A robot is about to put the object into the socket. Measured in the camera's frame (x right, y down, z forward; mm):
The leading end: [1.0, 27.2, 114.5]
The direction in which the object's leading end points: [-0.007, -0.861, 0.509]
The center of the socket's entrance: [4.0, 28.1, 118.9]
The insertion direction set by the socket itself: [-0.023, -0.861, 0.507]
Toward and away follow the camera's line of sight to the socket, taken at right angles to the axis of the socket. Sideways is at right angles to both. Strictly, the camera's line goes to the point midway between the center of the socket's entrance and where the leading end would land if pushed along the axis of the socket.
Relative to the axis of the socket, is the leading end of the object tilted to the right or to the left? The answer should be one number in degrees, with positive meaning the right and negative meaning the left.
+1

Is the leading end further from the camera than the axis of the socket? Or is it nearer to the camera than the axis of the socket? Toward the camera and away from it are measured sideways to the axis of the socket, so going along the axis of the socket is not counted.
Nearer

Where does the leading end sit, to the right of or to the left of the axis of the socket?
Left
